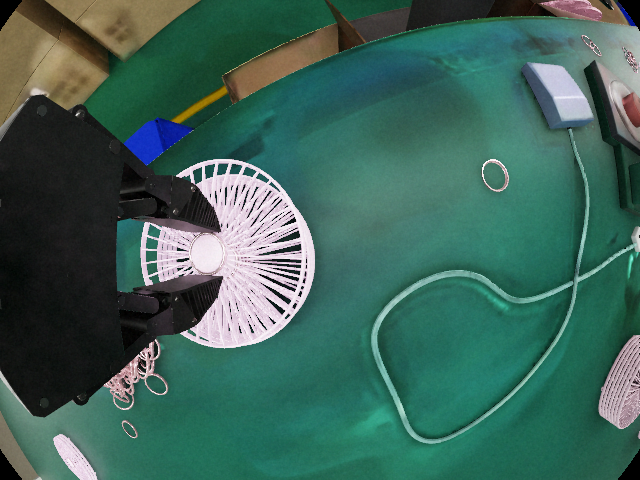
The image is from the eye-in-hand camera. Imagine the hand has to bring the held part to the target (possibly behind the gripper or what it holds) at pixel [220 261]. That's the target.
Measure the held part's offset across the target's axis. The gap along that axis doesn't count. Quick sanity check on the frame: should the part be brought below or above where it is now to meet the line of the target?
Below
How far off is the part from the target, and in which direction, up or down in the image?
6.2 mm up
